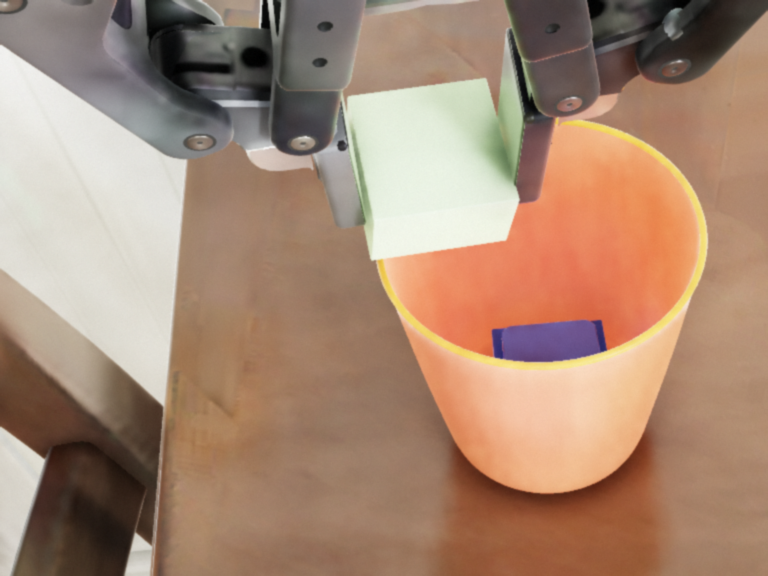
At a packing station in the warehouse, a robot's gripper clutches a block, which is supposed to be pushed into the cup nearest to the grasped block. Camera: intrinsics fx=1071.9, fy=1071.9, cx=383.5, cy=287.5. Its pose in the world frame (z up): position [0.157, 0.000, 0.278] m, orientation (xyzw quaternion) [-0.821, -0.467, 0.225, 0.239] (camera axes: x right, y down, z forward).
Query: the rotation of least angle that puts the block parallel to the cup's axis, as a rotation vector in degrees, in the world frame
[4, -17, 0]

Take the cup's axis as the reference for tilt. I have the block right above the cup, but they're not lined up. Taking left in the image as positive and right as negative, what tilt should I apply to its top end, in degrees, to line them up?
10°

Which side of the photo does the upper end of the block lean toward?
The right.

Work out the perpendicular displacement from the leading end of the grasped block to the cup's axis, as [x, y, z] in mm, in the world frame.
[16.1, 19.7, 0.0]

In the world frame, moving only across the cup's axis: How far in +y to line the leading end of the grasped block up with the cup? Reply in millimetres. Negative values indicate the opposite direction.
20

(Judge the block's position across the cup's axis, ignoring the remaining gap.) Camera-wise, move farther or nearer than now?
Nearer

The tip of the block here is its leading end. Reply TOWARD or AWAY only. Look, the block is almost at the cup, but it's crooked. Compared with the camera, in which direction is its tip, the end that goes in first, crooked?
AWAY

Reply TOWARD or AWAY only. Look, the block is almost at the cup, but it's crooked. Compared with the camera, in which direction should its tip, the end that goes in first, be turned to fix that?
TOWARD

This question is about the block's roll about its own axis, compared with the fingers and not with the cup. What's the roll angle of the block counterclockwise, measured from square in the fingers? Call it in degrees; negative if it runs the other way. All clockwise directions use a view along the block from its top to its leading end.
4
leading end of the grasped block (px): (425, 190)
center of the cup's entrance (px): (537, 231)
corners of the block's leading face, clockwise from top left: (346, 142), (475, 124), (506, 240), (370, 261)
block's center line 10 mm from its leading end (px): (428, 168)
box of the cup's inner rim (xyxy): [383, 121, 700, 362]
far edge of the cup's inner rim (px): (520, 122)
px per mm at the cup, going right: 4.3
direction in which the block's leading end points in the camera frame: [-0.05, 0.42, 0.91]
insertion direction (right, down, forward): [0.15, 0.60, 0.78]
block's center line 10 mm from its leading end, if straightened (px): (419, 160)
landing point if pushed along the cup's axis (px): (431, 225)
